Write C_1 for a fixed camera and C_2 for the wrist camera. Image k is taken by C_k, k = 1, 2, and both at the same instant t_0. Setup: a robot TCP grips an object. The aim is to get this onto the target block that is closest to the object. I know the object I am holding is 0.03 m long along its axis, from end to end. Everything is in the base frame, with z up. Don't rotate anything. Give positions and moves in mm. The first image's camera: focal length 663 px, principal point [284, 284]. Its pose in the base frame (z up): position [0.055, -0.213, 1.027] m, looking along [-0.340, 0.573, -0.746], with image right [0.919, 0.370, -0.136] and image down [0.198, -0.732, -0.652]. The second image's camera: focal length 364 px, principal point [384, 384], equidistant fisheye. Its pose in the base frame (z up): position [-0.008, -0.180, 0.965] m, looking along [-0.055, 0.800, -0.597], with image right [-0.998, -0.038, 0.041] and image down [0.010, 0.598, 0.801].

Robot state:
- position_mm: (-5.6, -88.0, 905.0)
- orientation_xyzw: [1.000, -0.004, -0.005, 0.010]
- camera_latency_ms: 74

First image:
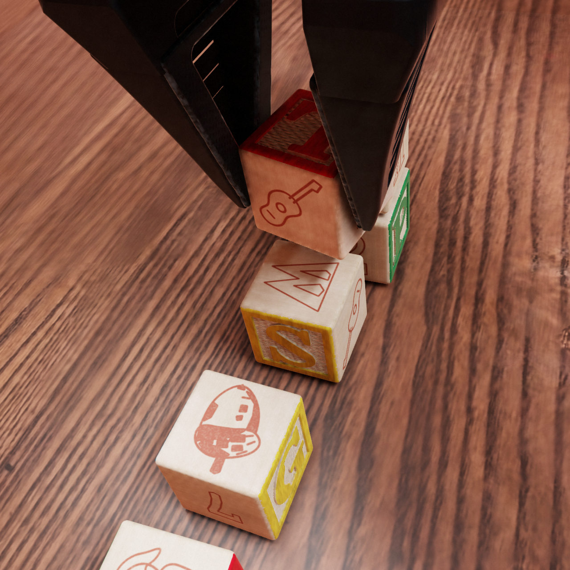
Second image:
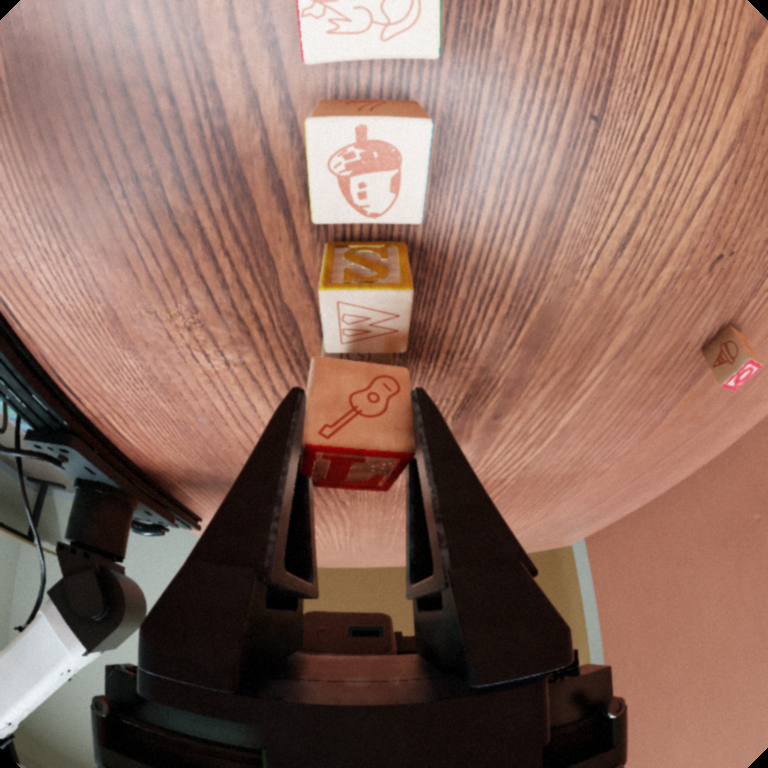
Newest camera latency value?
74 ms
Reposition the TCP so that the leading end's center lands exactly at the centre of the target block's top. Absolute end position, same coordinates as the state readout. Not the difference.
(-10.2, -100.8, 888.0)
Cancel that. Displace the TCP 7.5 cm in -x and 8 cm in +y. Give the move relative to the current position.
(-75.0, 80.0, 0.0)
